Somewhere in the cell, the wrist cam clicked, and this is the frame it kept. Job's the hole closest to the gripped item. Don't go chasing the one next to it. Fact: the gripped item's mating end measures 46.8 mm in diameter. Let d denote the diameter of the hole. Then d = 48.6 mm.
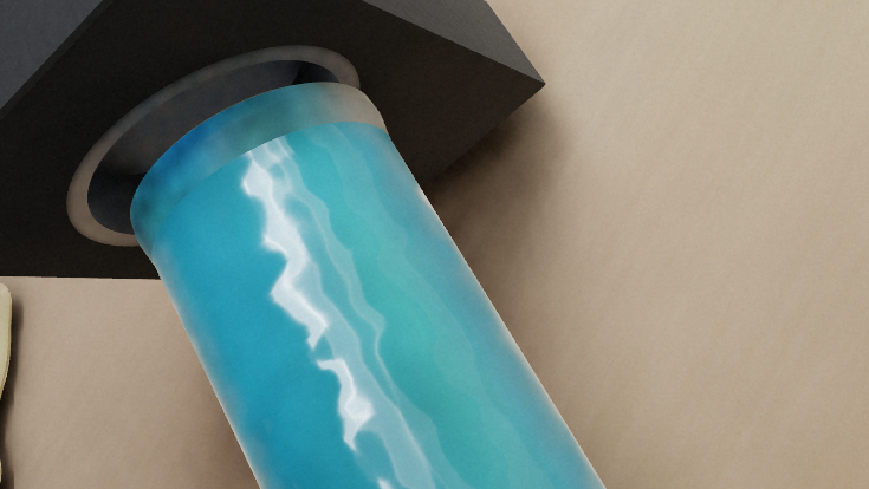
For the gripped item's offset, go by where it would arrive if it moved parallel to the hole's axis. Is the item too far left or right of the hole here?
right
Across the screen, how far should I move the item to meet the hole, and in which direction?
4.0 mm to the left
